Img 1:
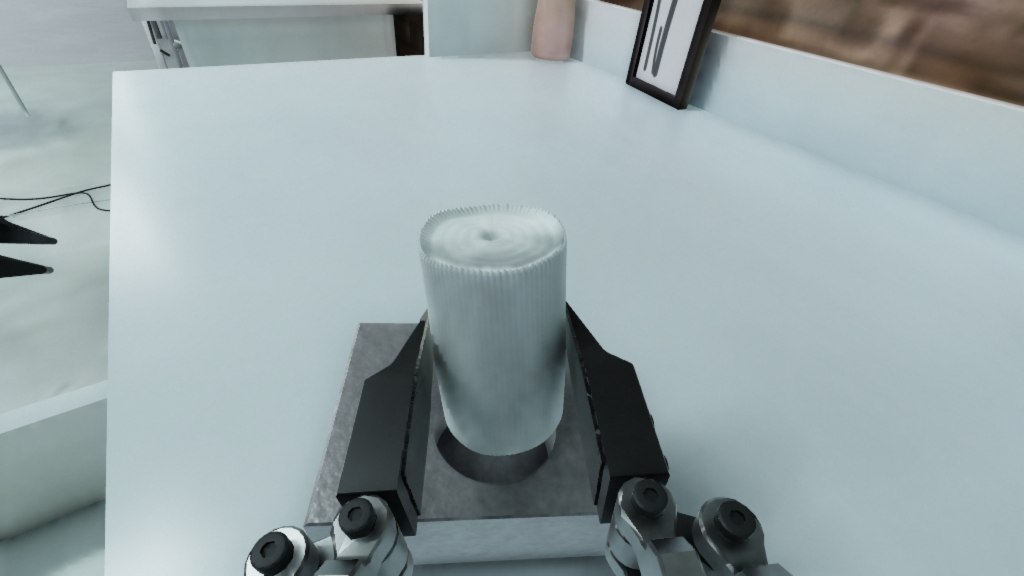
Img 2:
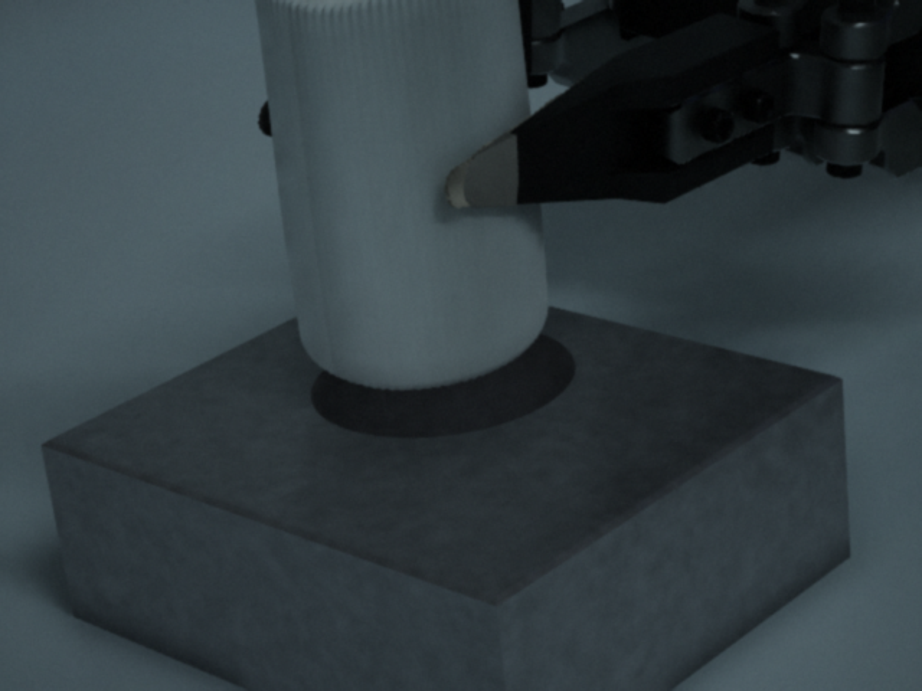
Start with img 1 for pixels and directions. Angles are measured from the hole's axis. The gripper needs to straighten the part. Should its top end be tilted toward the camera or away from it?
toward

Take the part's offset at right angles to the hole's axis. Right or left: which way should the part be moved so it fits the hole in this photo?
left

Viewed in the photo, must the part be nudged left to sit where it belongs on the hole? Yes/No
Yes

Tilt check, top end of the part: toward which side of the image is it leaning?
Left

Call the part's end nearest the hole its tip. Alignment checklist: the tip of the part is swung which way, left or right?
right

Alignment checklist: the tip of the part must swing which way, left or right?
left
